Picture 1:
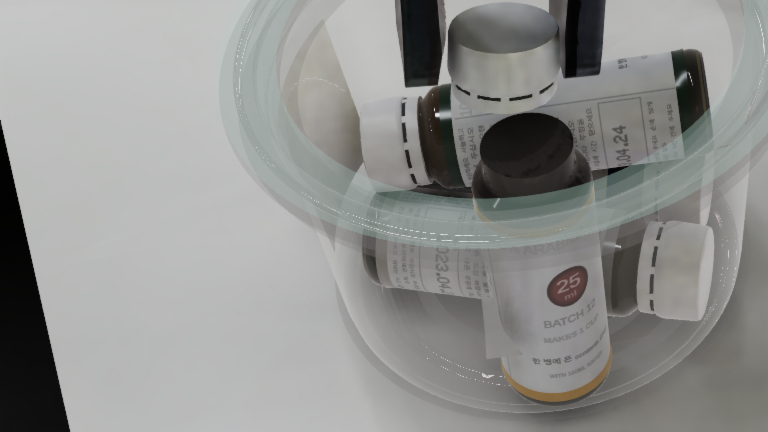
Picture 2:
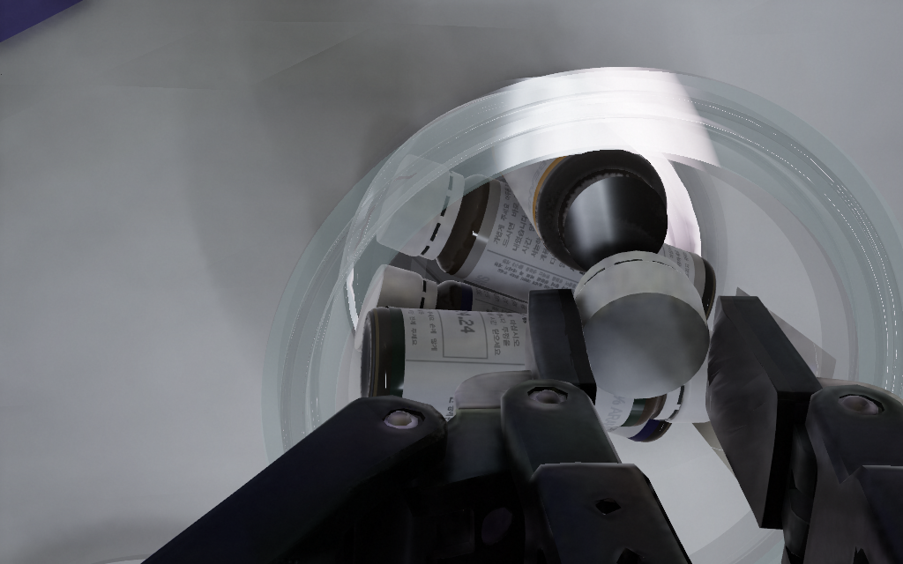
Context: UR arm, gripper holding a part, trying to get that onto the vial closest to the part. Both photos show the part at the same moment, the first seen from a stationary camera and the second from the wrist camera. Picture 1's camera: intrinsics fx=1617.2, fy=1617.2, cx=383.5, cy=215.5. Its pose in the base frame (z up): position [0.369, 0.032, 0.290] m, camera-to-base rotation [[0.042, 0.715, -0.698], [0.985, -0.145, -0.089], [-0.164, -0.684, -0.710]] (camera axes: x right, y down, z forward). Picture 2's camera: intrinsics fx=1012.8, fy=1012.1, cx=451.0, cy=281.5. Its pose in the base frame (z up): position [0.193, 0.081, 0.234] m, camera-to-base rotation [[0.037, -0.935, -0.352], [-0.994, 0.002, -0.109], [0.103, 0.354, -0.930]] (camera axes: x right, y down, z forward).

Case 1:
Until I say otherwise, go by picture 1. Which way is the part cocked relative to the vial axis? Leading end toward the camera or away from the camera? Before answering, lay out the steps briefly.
If it were straight, the part would be seen about 48° from end-on
It's seen about 60° from end-on
Its tail end leans 60 - 48 = 12° away from the camera, so its leading end points toward the camera
Answer: toward
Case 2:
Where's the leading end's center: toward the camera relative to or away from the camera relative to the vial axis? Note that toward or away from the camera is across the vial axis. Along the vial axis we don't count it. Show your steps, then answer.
Picture 1: leading end at (504, 87), vial at (526, 144)
Picture 2: leading end at (632, 302), vial at (616, 228)
Let g be the gap along the axis, d the offset away from picture 1's camera, and s the offset to the right in picture 1
s ≈ -2.6 mm
In picture 1 it looks 11.8 mm out along the axis: 0.72 g + 0.69 d = 11.8
In picture 2 it looks -6.0 mm across the axis (right is positive): -0.68 d - 0.74 s = -6.0
Solving: g = 5.2 mm, d = 11.7 mm
Answer: away
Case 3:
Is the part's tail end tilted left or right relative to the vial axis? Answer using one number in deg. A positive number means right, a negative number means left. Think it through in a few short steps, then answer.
Leading end at (504, 87)
10 mm back along its center line: (503, 42)
If it were straight, that would be at (498, 48)
The difference has a component of 6.1 px right
At about 5.21 px/mm, that's 6.1 / 5.21 = 1.2 mm
Its tail end leans asin(1.2 / 10) = 7° that way, so its leading end points left
Answer: +7
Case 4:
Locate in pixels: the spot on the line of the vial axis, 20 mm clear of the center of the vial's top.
(515, 67)
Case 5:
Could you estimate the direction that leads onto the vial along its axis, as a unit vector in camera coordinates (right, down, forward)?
[0.16, 0.68, 0.71]
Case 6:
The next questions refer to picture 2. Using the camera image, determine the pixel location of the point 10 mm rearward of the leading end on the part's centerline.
(640, 335)
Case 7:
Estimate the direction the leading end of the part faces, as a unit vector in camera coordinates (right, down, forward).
[0.02, -0.52, 0.85]
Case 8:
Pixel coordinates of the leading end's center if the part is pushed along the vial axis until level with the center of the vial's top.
(624, 291)
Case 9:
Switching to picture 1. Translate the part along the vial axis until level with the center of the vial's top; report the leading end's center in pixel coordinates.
(506, 106)
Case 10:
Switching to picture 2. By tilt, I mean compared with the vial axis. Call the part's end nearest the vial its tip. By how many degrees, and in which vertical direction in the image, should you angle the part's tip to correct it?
11° down
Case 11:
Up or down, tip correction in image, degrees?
Down 11°
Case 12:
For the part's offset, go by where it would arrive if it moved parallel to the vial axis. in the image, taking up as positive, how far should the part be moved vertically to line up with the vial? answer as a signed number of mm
+11.8 mm
